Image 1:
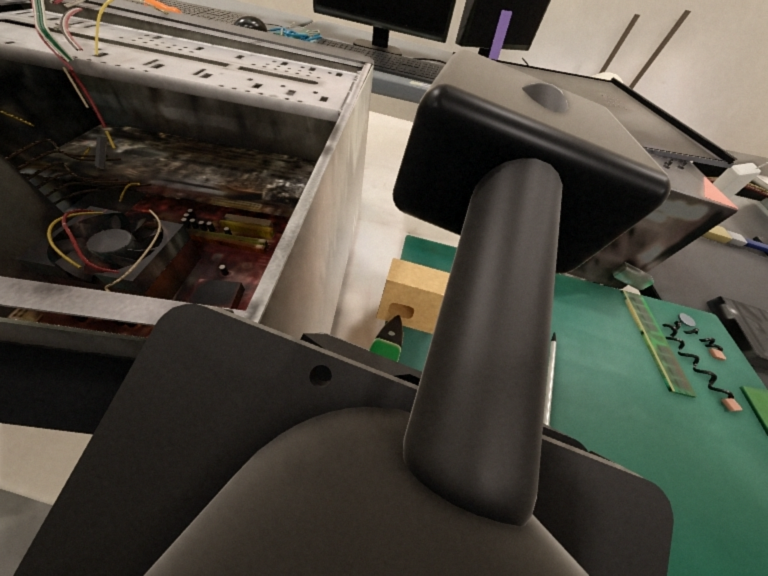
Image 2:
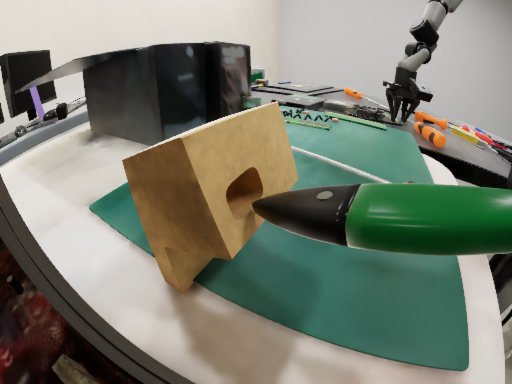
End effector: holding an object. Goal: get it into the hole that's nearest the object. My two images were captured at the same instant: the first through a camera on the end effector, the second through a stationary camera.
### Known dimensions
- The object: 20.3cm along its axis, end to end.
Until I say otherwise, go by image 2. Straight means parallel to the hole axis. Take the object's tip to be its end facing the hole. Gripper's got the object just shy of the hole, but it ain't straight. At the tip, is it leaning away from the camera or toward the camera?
Away

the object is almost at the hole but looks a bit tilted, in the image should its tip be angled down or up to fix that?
its tip should be angled down.

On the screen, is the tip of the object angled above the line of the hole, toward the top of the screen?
Yes

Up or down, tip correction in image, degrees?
Down 3.8°

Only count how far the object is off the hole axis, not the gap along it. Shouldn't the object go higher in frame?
Yes

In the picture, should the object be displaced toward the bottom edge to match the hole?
No

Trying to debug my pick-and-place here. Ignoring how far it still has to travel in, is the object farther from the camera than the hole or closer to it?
Farther

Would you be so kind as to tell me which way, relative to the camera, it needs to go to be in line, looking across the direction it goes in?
Toward the camera
